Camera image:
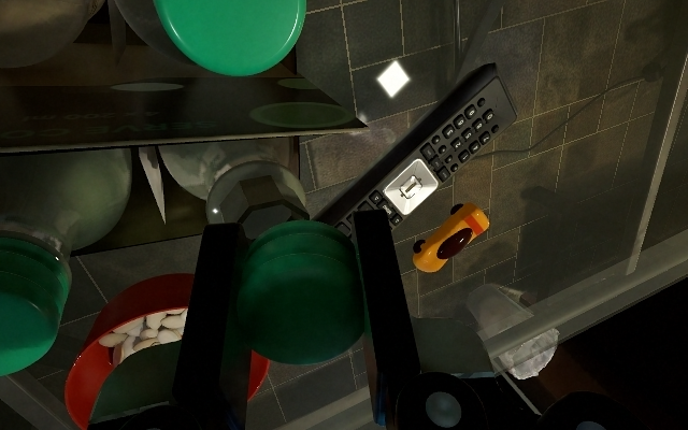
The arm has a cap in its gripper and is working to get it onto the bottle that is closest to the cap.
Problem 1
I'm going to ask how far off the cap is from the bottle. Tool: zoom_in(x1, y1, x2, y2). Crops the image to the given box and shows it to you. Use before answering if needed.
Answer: zoom_in(170, 120, 380, 330)
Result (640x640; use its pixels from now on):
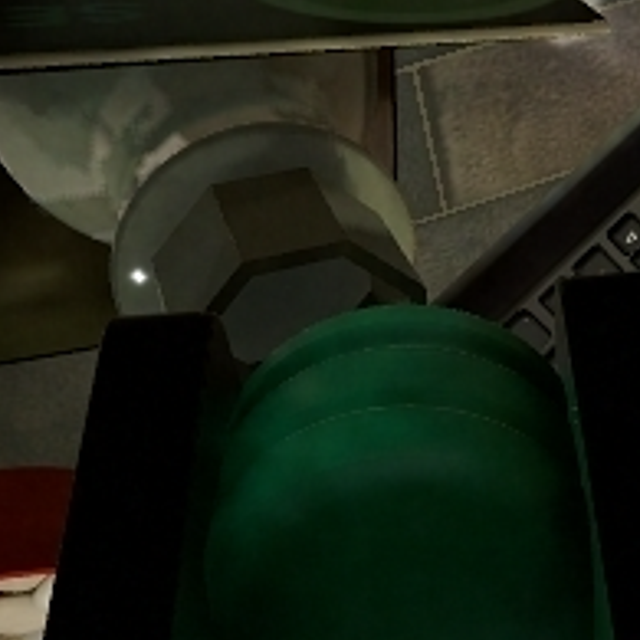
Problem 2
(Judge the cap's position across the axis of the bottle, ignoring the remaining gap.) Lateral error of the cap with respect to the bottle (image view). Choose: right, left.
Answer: Right
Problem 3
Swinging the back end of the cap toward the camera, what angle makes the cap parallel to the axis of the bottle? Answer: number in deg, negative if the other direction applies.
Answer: -6
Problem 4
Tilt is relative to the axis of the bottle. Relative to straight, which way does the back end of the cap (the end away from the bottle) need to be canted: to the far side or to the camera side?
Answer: Far side
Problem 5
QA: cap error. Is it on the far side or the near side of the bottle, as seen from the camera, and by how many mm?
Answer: Far side, 3.3 mm
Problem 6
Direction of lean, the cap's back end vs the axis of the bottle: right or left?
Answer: Left
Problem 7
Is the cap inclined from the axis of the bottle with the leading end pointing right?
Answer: Yes
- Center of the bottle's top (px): (311, 358)
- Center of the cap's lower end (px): (405, 451)
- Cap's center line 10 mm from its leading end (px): (408, 543)
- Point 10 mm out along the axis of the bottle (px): (344, 432)
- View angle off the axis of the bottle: 35°
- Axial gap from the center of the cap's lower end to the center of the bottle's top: 10.9 mm
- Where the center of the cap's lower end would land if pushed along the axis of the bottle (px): (365, 371)
